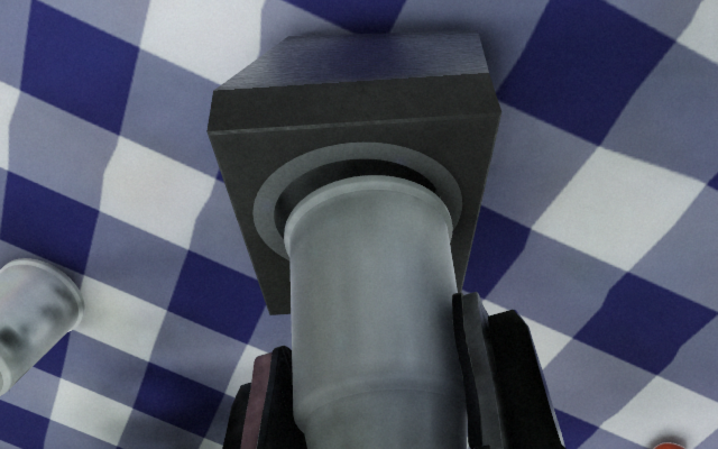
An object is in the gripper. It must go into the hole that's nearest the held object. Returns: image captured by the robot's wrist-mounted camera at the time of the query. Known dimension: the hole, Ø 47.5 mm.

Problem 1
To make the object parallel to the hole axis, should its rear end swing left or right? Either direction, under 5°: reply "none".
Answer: none
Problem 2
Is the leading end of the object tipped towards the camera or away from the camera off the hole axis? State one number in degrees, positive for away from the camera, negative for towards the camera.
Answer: 3
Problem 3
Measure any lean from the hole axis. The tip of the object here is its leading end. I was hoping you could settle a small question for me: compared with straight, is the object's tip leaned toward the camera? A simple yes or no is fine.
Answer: No
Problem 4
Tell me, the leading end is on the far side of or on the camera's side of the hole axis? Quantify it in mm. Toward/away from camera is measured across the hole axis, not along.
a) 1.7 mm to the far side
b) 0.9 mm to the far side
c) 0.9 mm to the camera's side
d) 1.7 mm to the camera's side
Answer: c
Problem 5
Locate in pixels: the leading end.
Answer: (368,234)
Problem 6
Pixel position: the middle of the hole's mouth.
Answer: (358,217)
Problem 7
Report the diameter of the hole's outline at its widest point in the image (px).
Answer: 168
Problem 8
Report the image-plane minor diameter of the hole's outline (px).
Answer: 105
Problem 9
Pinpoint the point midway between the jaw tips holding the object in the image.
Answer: (380,337)
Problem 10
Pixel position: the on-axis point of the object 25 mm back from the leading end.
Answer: (375,312)
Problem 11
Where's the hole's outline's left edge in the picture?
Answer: (275,224)
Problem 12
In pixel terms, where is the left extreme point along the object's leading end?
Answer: (285,241)
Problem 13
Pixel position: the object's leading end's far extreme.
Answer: (371,281)
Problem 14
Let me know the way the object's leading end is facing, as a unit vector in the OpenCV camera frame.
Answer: [-0.06, -0.76, 0.65]
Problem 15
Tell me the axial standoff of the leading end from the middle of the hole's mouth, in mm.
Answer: 6.7
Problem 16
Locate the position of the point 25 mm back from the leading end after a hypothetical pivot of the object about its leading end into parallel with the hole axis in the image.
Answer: (375,315)
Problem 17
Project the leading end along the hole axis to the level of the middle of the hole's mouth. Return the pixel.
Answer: (366,215)
